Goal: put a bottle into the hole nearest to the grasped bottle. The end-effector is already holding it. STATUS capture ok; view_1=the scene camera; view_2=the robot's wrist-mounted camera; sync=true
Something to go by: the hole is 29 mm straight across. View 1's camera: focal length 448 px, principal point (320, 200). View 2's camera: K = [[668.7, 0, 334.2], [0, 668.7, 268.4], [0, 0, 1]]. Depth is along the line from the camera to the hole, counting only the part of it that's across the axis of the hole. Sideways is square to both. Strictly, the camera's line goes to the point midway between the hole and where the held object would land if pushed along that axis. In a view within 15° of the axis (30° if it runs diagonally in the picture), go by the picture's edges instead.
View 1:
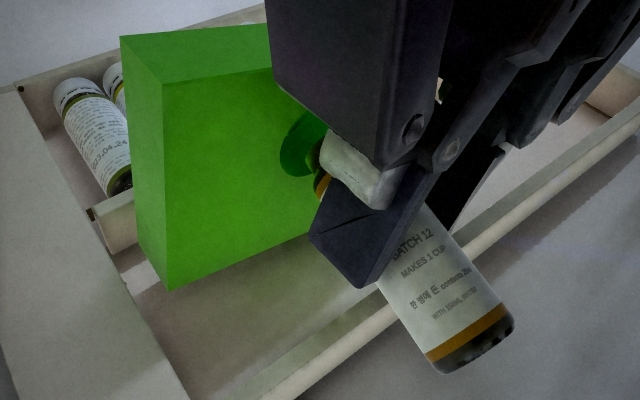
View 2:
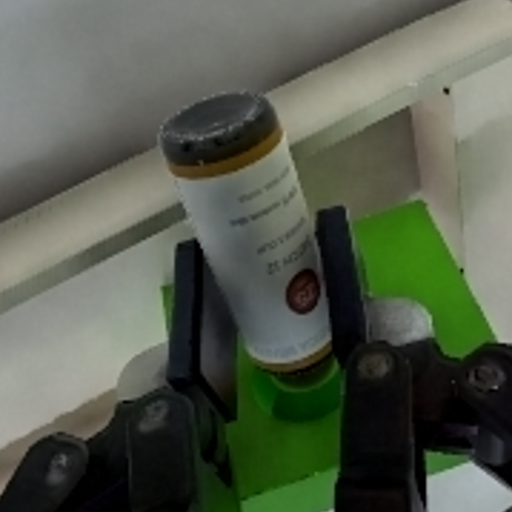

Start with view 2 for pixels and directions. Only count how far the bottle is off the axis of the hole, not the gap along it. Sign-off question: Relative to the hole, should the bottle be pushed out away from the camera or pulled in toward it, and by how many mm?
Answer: Out away from the camera, 2.9 mm

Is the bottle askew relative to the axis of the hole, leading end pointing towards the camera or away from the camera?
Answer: towards

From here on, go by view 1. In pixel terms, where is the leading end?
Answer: (330, 147)

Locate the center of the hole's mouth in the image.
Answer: (317, 140)

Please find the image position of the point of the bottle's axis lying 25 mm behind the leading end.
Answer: (377, 211)

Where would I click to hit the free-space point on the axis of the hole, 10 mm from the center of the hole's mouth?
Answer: (336, 158)

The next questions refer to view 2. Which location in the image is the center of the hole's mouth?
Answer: (304, 372)

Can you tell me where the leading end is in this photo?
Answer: (305, 365)

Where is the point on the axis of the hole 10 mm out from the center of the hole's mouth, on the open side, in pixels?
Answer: (295, 352)

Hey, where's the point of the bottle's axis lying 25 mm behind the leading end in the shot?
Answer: (277, 291)

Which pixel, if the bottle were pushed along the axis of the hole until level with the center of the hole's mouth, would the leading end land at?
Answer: (311, 379)

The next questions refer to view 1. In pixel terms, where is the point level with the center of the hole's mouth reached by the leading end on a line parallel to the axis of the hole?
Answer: (316, 133)

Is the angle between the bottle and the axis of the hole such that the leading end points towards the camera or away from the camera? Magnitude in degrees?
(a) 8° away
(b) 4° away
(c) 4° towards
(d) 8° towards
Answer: d
